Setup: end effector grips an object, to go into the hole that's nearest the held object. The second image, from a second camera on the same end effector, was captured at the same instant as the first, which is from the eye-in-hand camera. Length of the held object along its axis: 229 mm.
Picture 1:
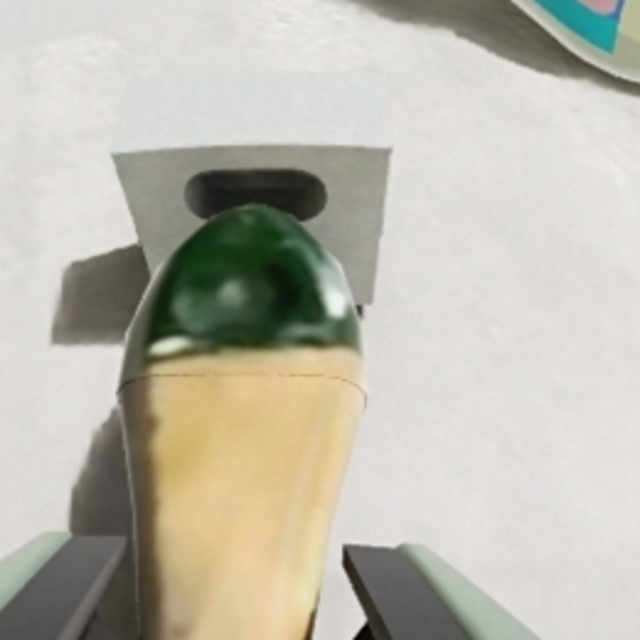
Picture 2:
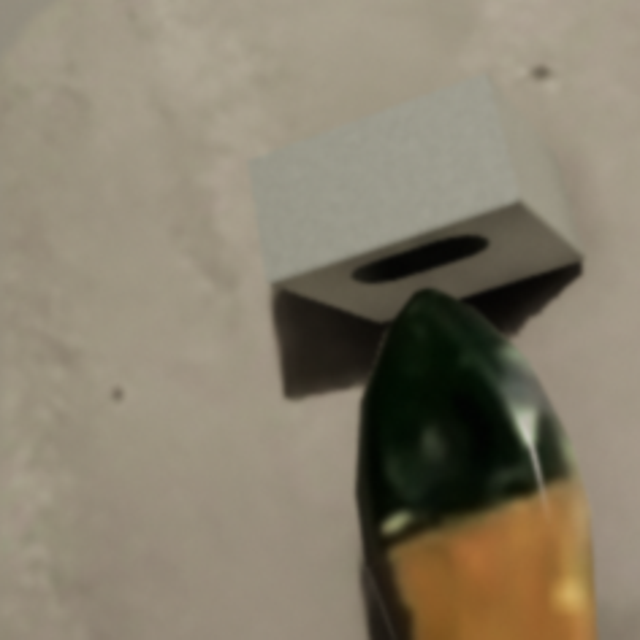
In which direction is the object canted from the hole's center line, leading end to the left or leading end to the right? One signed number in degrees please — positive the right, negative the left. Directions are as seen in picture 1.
0

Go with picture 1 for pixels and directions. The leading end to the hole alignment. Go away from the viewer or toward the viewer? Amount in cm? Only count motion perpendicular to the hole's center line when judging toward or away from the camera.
Away, 0.26 cm

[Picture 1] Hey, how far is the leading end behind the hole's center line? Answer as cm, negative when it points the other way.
-0.26
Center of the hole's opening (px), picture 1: (255, 196)
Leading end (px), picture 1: (255, 210)
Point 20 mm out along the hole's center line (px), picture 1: (249, 273)
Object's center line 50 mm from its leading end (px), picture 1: (237, 448)
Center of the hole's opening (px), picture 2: (420, 260)
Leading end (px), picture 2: (425, 291)
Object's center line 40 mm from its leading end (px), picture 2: (476, 534)
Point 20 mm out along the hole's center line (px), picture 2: (444, 370)
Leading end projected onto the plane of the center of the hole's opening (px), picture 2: (417, 256)
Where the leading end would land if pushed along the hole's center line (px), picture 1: (257, 186)

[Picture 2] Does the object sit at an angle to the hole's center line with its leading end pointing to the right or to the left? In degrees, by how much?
0°

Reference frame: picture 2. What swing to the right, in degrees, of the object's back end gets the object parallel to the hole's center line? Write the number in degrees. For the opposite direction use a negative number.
0

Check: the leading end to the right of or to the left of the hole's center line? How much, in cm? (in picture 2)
Left, 0.03 cm
